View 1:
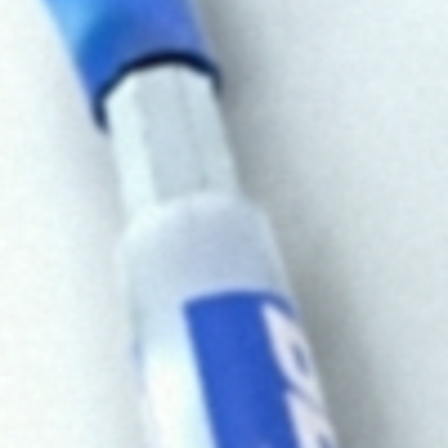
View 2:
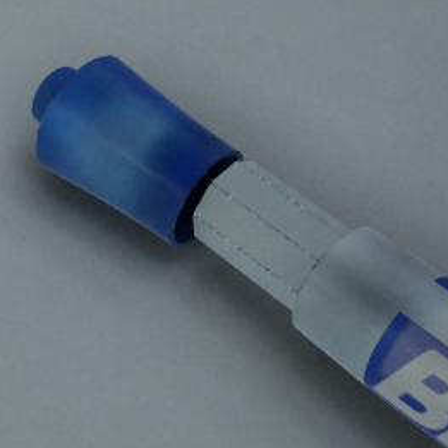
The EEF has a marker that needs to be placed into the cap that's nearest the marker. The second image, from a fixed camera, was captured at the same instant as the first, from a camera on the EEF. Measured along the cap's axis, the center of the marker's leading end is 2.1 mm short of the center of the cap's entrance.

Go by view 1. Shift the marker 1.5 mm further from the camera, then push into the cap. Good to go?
No. Swing the marker's tail end 6 degrees to the right, pivoting on its leading end. Then make that move, and push it straight in.
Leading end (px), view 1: (159, 102)
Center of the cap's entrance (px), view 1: (157, 97)
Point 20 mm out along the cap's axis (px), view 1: (209, 233)
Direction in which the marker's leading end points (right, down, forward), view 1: [-0.21, -0.81, 0.54]
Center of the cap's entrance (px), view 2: (207, 199)
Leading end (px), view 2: (224, 198)
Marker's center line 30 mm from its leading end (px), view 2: (403, 329)
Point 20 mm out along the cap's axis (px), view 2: (327, 282)
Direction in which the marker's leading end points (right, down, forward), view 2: [-0.66, -0.52, 0.53]
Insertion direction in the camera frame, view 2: [-0.73, -0.52, 0.45]
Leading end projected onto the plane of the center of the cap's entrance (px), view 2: (212, 190)
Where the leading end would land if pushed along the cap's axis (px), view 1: (154, 89)
